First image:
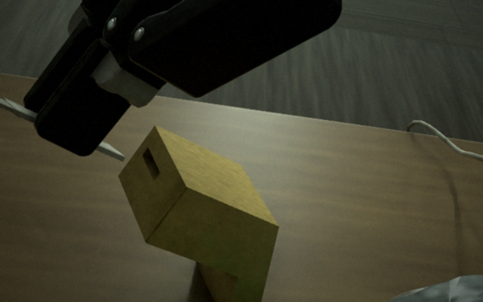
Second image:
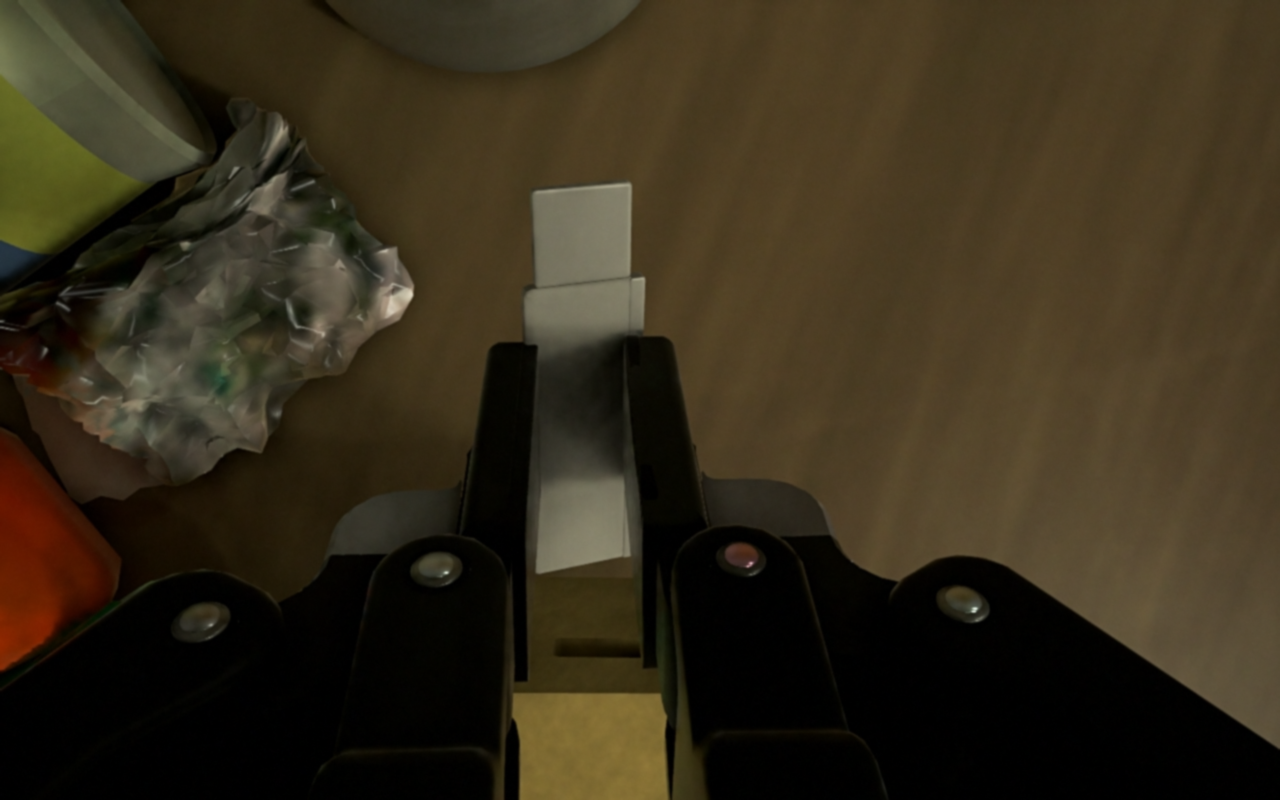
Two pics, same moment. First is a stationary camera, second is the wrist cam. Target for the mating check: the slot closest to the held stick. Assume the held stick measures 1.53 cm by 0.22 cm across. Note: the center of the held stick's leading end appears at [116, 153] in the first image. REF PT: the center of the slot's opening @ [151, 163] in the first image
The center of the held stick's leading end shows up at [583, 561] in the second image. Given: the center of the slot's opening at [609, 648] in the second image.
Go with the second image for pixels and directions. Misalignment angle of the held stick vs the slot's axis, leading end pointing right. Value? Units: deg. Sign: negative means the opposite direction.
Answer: 1.0
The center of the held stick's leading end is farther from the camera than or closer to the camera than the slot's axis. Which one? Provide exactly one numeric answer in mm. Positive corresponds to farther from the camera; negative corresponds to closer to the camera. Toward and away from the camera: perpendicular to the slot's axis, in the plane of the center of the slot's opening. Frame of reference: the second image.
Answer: -0.5
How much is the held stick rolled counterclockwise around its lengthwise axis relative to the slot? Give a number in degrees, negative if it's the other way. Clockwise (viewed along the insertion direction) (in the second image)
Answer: 17.2
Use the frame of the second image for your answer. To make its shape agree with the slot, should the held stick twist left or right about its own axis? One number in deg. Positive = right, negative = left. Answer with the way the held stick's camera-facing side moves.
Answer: -17.2
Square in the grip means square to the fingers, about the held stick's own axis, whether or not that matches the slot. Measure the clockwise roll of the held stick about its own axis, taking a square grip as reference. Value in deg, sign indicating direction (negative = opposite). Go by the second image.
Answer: -15.7
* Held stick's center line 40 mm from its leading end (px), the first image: [18, 110]
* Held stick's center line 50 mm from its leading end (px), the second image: [582, 232]
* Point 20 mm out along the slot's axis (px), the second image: [613, 544]
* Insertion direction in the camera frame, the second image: [-0.04, 0.87, 0.50]
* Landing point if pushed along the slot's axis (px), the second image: [581, 649]
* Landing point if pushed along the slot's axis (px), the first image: [154, 169]
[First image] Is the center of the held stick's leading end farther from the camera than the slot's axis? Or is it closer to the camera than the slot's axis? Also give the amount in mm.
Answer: Closer, 4.1 mm
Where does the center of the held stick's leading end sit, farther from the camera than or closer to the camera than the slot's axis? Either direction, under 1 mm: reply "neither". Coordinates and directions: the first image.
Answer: Closer
